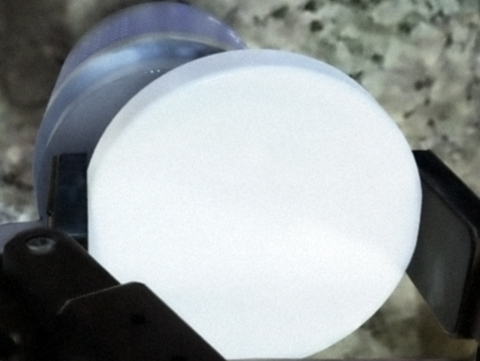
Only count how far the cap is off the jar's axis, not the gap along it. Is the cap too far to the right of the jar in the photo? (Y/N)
Y
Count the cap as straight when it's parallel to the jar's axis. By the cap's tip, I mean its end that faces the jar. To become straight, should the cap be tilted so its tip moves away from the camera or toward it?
It should be tilted so its tip moves away from the camera.
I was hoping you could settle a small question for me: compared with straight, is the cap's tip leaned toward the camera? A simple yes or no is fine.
Yes
